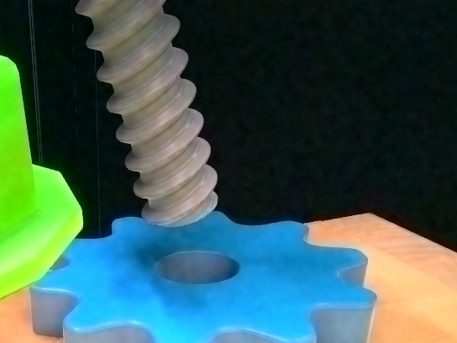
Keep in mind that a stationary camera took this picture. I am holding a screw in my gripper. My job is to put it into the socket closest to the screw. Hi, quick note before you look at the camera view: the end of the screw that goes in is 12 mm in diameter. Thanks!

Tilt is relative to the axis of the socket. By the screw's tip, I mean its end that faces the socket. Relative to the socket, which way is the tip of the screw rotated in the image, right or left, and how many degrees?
Right, 16 degrees
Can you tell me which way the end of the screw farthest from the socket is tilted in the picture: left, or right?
Left
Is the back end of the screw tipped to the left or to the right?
left
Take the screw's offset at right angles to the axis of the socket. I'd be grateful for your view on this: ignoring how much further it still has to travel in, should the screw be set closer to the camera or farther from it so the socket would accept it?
farther
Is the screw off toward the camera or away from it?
toward
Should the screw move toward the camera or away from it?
away
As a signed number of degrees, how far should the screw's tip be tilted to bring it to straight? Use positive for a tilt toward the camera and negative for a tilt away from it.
+8°
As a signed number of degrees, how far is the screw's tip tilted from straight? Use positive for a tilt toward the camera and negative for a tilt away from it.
-8°
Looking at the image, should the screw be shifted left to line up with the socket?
No
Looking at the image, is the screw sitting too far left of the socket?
Yes
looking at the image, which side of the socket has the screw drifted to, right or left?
left
